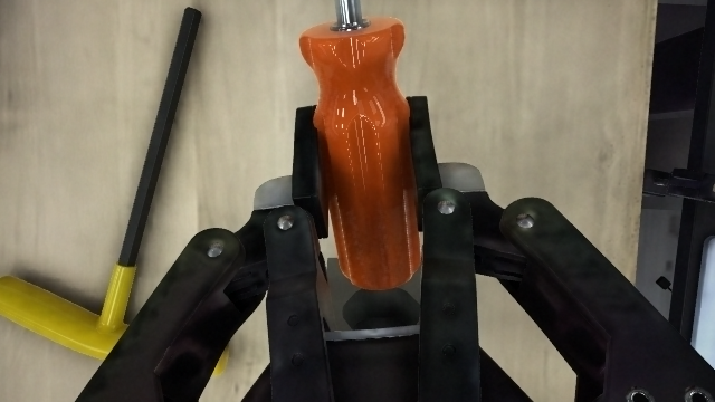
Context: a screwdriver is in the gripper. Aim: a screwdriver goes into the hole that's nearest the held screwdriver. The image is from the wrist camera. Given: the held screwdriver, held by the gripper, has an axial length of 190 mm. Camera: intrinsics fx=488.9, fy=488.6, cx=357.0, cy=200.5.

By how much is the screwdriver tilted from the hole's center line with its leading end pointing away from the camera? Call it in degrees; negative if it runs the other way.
1
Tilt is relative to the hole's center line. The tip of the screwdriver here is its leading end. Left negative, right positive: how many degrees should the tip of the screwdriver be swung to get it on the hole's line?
-5°
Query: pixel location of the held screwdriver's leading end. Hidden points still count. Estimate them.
[381, 269]
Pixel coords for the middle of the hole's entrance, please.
[381, 310]
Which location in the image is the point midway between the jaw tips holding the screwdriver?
[364, 122]
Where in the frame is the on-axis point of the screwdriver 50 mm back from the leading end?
[365, 143]
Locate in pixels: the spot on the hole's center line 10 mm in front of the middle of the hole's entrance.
[381, 290]
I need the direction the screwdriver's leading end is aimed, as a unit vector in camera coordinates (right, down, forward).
[0.12, 0.86, 0.50]
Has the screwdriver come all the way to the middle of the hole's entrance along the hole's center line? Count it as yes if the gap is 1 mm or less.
no
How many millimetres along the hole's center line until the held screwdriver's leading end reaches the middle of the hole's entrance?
20.1 mm
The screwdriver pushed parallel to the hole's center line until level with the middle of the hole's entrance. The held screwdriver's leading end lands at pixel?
[381, 310]
